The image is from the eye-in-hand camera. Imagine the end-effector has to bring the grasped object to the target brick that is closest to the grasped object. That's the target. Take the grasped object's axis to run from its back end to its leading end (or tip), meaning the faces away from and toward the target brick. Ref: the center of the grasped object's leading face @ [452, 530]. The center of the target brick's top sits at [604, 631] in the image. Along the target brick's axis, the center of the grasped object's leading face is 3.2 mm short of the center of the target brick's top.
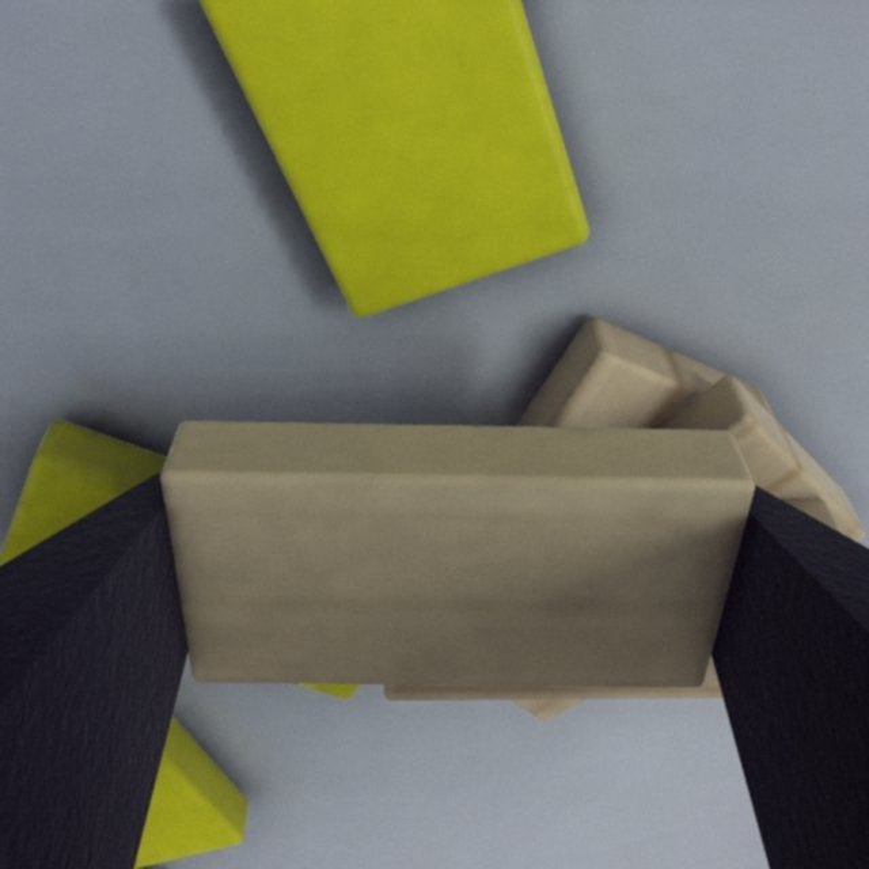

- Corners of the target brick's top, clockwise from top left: [379, 549], [856, 547], [797, 702], [382, 705]
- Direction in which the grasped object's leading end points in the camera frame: [-0.01, -0.56, 0.83]
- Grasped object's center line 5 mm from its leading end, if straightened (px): [454, 577]
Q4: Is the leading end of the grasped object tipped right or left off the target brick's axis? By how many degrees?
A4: Right, 0.3°
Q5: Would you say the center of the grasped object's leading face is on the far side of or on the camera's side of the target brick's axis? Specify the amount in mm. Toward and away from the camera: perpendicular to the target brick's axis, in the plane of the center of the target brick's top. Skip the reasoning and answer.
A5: Camera's side, 18 mm
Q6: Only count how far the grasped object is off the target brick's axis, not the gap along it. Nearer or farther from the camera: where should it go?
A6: farther
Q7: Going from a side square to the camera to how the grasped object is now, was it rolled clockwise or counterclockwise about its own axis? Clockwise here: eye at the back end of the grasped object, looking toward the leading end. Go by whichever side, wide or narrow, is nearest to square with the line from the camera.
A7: Clockwise
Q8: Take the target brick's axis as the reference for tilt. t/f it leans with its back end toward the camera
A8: true
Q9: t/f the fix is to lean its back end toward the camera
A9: false
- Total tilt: 3.5°
